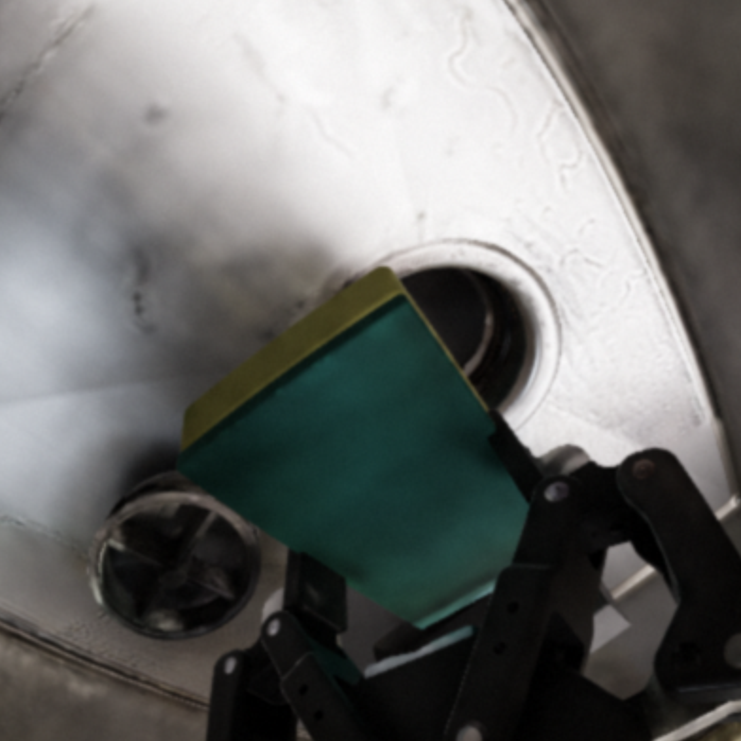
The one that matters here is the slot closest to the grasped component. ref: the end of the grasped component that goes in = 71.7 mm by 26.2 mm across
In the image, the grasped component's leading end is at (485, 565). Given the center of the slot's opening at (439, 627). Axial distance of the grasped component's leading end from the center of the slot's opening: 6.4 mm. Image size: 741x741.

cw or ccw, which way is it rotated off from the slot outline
cw
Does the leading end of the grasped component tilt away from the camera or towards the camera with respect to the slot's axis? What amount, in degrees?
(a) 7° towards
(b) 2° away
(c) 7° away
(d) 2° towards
c
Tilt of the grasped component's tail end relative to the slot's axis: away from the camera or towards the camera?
Towards
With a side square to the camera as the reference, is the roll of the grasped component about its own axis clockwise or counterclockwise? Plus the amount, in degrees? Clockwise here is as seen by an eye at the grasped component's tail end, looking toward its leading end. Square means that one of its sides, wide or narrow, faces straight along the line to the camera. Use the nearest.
19° clockwise
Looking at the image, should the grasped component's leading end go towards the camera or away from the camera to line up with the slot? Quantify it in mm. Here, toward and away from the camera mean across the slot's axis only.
9.2 mm away
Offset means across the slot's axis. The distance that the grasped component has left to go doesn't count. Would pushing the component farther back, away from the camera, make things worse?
No
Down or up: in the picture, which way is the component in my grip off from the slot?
up
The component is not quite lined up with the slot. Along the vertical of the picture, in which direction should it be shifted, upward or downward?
Downward
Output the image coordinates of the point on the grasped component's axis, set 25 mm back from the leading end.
(458, 540)
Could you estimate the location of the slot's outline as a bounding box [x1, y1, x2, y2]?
[371, 556, 519, 693]
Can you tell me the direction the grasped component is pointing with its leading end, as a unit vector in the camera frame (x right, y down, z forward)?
[0.45, 0.52, 0.73]
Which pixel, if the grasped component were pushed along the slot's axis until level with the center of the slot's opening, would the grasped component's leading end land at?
(493, 571)
